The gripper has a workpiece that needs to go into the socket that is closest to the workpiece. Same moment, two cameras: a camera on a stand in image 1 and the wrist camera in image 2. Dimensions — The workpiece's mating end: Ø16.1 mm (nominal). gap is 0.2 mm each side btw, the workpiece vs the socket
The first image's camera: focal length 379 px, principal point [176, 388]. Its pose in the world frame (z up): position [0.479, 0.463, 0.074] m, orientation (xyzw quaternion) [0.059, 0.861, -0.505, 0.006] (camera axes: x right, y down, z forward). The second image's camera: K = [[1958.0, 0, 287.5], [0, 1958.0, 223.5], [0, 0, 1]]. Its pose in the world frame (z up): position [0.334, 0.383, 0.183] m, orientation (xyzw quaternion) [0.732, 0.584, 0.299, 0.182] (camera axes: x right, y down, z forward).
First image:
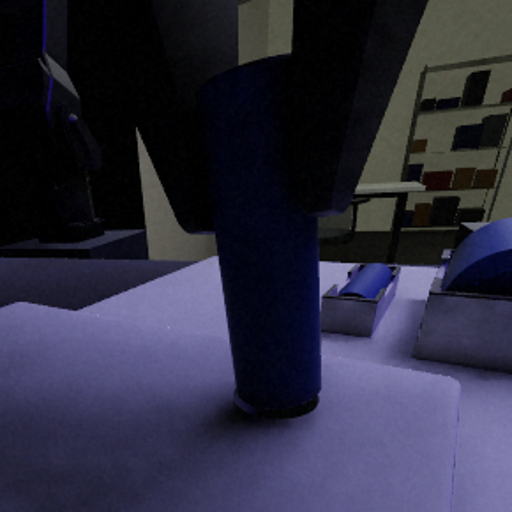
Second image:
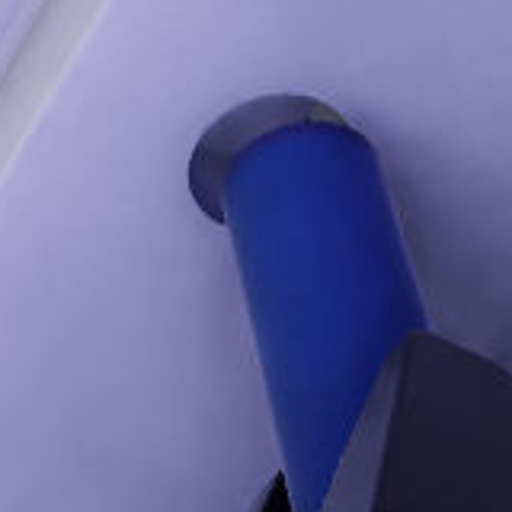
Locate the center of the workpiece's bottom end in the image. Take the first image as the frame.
[278, 389]
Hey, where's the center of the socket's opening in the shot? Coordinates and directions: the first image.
[274, 395]
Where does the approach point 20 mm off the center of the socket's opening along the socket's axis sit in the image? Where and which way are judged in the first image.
[281, 298]
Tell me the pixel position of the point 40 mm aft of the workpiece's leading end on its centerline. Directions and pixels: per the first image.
[258, 155]
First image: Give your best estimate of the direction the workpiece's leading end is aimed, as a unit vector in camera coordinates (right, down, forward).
[0.19, 0.88, 0.44]
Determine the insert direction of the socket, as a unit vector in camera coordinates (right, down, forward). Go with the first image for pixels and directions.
[0.07, 0.87, 0.49]
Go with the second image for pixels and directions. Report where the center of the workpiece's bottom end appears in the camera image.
[299, 178]
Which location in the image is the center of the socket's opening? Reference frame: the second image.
[272, 166]
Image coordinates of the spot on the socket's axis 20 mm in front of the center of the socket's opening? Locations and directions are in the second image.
[320, 296]
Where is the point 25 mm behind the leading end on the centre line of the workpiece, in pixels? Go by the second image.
[352, 373]
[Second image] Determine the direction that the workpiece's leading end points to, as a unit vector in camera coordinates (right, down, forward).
[-0.18, -0.71, 0.68]
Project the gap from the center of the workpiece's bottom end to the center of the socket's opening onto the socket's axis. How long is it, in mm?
3 mm
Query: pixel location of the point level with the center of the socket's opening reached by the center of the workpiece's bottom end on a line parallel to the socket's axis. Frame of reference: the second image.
[293, 162]
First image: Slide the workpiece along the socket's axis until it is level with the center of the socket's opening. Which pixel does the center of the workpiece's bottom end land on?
[277, 400]
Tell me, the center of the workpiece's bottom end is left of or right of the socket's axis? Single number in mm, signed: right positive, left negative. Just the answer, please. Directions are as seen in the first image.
1
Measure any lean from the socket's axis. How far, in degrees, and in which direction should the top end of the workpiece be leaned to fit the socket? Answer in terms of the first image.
8° to the right
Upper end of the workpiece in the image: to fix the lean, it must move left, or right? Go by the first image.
right
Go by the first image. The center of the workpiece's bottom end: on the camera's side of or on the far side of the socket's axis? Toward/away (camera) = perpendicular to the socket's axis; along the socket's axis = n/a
Camera's side
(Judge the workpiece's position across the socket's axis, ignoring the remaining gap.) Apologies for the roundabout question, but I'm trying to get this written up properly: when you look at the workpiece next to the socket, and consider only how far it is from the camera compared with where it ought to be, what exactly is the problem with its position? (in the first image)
It's too close to the camera
